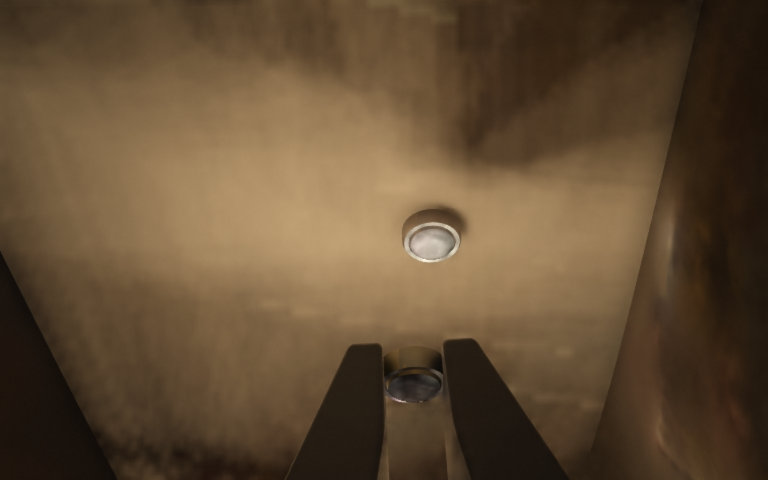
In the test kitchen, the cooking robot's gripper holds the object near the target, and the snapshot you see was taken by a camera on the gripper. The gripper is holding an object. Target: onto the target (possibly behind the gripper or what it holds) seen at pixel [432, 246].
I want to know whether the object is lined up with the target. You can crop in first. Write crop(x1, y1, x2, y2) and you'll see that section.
crop(300, 180, 600, 480)
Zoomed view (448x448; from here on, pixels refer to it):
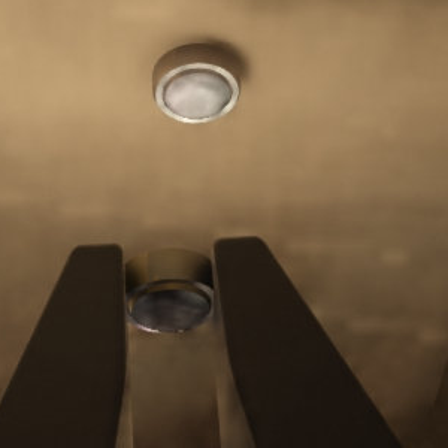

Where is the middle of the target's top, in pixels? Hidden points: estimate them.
(197, 98)

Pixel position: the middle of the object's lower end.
(167, 275)

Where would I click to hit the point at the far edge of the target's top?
(198, 129)

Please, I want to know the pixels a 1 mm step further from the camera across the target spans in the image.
7.3

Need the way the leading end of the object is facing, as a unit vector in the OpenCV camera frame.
[-0.03, -0.74, 0.67]

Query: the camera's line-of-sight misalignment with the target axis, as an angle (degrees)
44

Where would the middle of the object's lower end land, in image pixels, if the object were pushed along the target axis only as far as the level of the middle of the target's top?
(159, 83)

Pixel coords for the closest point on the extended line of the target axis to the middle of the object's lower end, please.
(211, 290)

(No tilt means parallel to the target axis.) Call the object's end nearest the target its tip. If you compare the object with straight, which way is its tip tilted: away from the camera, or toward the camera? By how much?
Toward the camera, 4 degrees

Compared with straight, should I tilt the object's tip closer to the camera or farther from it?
Farther from the camera.

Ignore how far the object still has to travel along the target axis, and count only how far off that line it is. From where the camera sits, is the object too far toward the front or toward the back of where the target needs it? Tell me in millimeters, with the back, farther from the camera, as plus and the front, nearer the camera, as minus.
-2 mm

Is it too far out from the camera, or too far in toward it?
Too far in toward the camera, 2 mm.
